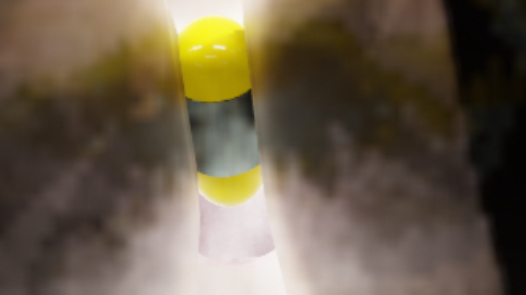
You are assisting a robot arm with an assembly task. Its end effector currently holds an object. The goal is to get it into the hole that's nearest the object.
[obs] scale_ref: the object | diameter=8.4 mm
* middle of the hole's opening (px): [237, 217]
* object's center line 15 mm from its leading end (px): [217, 80]
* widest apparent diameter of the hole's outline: 117 px
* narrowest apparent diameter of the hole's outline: 82 px
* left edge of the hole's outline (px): [179, 224]
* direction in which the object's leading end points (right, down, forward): [0.11, 0.86, 0.49]
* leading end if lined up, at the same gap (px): [232, 176]
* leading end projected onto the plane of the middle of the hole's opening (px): [238, 239]
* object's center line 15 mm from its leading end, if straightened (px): [218, 81]

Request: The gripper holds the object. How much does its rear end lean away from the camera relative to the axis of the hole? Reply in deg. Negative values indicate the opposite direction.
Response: 0.6

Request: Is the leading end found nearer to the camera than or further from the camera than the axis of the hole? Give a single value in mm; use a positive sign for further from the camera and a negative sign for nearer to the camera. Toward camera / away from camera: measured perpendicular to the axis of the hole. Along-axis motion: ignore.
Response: -3

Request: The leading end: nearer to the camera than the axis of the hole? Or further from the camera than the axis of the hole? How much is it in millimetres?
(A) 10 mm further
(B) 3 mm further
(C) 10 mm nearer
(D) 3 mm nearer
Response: D
